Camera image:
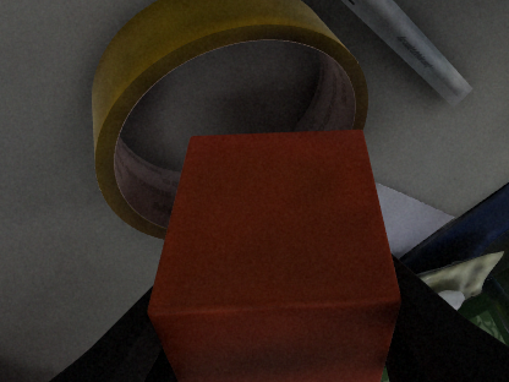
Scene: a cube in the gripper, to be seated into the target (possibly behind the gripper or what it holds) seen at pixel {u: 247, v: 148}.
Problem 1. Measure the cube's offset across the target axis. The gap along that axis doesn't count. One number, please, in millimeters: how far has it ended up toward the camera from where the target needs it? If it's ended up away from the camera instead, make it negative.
-11.6 mm
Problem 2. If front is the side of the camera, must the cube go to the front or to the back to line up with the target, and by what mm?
To the front, 11.6 mm.
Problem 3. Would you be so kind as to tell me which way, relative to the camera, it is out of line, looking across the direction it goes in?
Away from the camera
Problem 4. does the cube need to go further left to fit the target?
yes
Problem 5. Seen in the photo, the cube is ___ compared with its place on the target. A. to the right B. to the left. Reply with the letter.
A
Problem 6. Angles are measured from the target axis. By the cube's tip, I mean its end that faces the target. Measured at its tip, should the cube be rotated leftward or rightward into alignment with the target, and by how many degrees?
Leftward, 19°
